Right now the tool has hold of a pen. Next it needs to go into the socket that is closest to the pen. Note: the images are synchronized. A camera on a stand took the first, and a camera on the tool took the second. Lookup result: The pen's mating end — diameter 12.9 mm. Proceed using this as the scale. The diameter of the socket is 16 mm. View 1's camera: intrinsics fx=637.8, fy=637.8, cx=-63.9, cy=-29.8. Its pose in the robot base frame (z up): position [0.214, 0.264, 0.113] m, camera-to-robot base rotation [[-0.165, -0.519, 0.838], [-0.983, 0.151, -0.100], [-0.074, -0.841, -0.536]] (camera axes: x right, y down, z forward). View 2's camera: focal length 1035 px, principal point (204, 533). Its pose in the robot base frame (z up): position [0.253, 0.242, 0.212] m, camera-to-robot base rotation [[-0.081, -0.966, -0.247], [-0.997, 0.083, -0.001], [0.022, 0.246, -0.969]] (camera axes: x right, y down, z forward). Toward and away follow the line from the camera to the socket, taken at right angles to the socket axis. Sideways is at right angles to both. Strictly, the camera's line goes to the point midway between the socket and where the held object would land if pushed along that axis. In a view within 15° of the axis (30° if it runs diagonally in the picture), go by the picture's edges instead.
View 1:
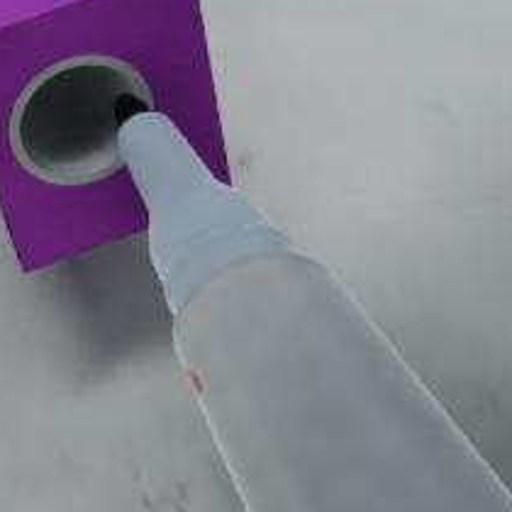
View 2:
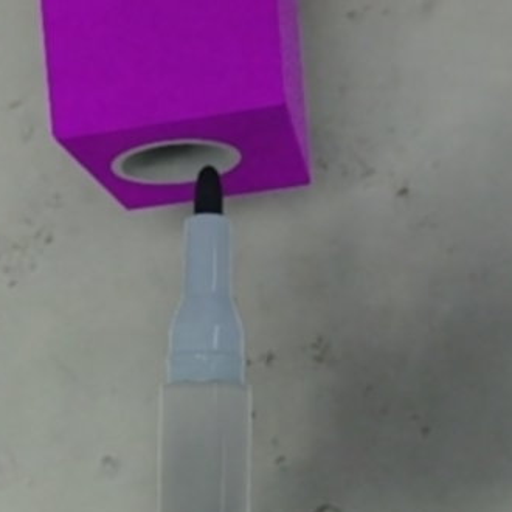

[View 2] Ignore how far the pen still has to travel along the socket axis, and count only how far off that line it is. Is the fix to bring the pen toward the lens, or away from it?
Away from the lens, 3.5 mm.

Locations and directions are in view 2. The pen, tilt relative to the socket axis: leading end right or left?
right

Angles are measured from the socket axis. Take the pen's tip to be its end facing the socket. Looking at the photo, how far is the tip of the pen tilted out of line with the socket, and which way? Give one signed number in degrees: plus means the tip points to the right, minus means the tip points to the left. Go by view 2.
5.7°
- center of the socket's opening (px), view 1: (82, 122)
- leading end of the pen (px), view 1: (123, 99)
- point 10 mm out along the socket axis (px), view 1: (114, 172)
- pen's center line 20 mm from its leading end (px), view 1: (193, 215)
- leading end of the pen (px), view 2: (208, 165)
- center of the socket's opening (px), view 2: (176, 163)
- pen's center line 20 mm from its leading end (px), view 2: (206, 307)
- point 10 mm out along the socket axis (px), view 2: (182, 232)
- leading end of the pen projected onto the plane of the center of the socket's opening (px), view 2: (207, 152)
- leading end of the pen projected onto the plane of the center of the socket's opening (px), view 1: (116, 91)

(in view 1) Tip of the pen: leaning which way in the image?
Right

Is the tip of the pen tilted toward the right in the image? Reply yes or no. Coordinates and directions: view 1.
yes

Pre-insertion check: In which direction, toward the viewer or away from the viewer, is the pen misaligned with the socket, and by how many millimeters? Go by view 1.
Toward the viewer, 0.9 mm

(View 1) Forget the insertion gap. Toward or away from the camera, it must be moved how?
Away from the camera
